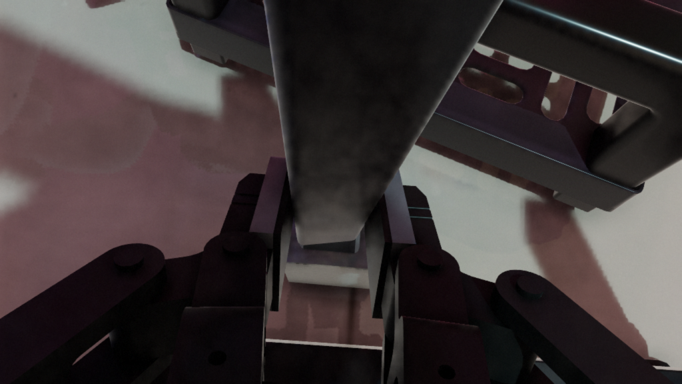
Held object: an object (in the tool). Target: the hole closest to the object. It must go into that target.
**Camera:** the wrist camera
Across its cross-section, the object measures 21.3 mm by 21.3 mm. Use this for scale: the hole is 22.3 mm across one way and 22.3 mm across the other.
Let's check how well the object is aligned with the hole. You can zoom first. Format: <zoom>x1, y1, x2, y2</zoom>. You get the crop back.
<zoom>210, 90, 430, 310</zoom>
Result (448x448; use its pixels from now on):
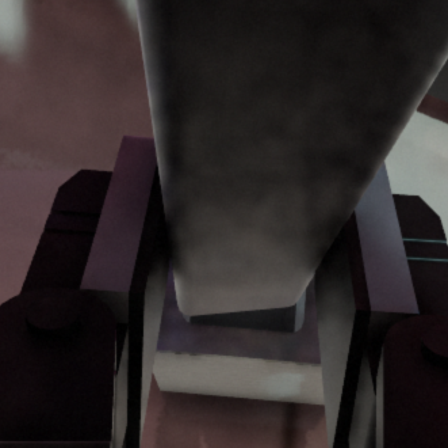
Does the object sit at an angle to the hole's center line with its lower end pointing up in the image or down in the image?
Up
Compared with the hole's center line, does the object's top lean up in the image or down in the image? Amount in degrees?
4° down
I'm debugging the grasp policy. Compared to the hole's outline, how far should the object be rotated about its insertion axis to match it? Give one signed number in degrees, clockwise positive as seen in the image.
11°
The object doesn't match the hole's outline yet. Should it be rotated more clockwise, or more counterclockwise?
It should be rotated more clockwise.
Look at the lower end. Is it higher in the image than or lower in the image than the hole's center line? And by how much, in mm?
0 mm
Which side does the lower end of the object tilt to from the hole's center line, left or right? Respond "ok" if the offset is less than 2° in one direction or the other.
ok
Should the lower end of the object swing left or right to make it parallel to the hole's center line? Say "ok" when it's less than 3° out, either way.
ok
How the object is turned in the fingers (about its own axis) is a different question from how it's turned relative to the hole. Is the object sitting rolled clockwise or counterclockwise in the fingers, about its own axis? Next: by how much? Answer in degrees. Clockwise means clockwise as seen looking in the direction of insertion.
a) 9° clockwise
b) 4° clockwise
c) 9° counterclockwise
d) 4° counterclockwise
c
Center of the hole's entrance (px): (247, 269)
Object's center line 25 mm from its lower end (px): (239, 218)
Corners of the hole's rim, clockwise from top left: (193, 206), (311, 217), (302, 333), (180, 322)
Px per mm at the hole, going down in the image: 5.2
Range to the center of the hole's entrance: 18.9 cm
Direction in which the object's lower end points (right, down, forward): [-0.06, 0.24, 0.97]
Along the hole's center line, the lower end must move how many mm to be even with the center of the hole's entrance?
Unclear from nearly end-on: roughly 0 to 17 mm. A side view would help.
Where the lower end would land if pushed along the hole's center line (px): (233, 266)
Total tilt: 5°
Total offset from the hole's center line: 3 mm
